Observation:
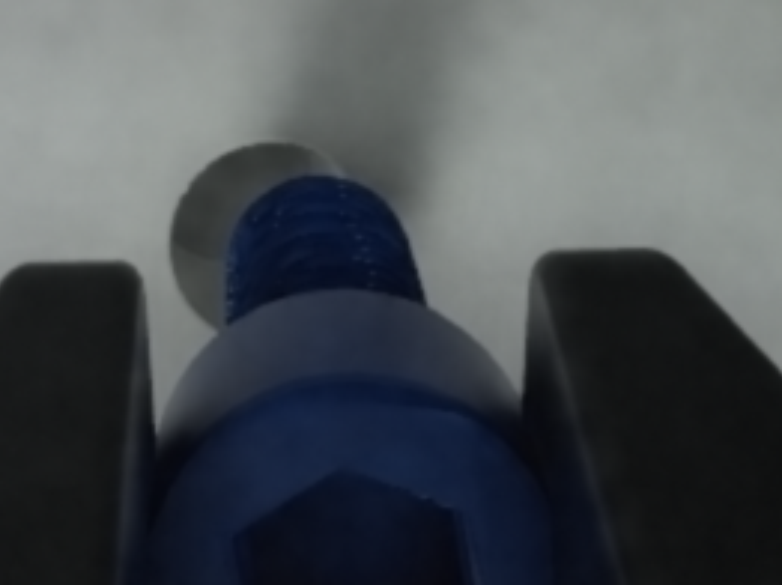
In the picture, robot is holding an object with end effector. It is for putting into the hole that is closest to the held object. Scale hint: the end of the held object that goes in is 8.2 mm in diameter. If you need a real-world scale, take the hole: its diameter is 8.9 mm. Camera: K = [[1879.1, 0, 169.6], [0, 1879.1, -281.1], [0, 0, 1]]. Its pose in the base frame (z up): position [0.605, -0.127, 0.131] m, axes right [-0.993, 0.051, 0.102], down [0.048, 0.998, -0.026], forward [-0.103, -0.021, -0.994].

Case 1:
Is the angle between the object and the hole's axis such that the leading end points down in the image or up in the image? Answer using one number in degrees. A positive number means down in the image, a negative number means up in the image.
-4.1

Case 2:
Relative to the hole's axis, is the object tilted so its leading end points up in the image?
yes

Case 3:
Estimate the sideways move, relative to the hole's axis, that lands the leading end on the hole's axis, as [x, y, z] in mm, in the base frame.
[1.7, -0.2, 0.0]

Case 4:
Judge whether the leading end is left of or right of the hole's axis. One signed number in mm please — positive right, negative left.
1.7

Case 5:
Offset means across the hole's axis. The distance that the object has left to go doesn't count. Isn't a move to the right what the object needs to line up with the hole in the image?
No

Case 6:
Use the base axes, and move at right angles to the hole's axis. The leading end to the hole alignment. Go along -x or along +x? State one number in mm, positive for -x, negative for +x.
-1.7

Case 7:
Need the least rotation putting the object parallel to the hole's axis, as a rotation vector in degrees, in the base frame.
[4, -8, 0]

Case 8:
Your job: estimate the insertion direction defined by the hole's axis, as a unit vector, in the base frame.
[0.00, 0.00, -1.00]

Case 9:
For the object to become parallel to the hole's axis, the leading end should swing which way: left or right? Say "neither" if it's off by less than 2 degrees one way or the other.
left

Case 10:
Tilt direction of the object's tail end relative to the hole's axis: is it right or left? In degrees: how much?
8.2 degrees left

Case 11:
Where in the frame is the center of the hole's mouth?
(269, 242)

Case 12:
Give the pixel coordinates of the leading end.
(318, 262)

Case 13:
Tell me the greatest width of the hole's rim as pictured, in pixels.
199

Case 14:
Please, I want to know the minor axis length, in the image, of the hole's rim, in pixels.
190

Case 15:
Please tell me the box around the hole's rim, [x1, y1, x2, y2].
[171, 143, 365, 341]

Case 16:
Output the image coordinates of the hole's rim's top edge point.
(269, 143)

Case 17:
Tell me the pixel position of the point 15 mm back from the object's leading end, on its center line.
(333, 399)

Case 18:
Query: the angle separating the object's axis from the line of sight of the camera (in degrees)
18.8

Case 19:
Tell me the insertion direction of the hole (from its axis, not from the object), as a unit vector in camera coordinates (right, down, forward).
[-0.10, 0.03, 0.99]

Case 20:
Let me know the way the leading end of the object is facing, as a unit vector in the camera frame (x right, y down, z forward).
[0.04, -0.05, 1.00]

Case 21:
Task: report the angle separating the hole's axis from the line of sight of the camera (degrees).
16.5

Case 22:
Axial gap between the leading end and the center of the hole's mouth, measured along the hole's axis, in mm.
3.3 mm

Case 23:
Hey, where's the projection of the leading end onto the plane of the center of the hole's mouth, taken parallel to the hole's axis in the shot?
(305, 243)

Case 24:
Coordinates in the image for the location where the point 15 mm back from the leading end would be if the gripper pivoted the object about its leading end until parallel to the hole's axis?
(392, 369)
